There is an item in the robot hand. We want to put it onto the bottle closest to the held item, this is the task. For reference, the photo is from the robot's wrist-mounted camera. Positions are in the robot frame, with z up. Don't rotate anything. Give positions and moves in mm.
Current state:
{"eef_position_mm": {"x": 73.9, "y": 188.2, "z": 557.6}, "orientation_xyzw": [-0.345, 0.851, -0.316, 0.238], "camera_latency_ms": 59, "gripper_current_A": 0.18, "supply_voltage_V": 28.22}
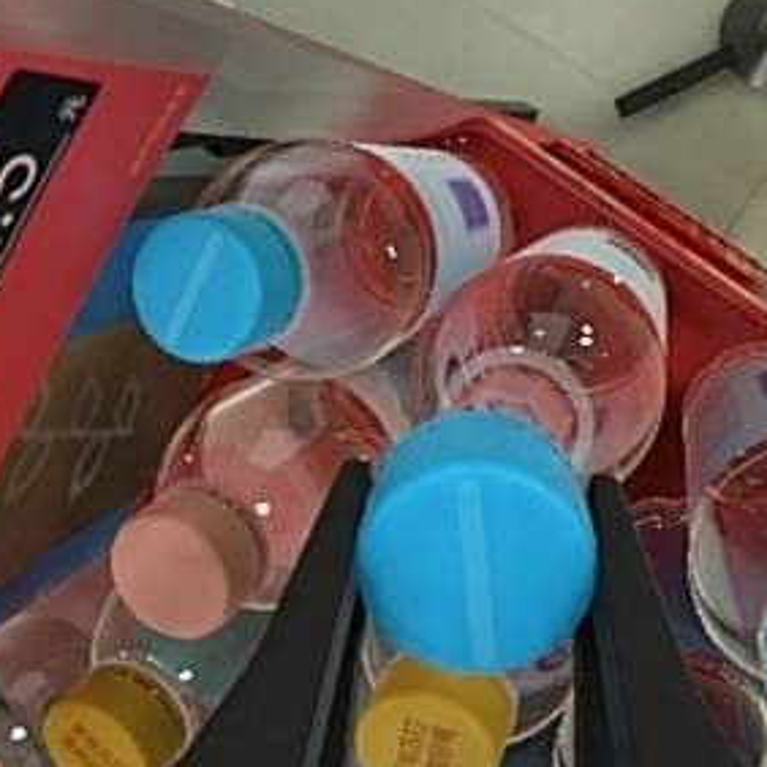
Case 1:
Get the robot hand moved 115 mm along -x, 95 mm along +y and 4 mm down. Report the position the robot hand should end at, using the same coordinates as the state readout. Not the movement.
{"x": -41.1, "y": 283.2, "z": 553.6}
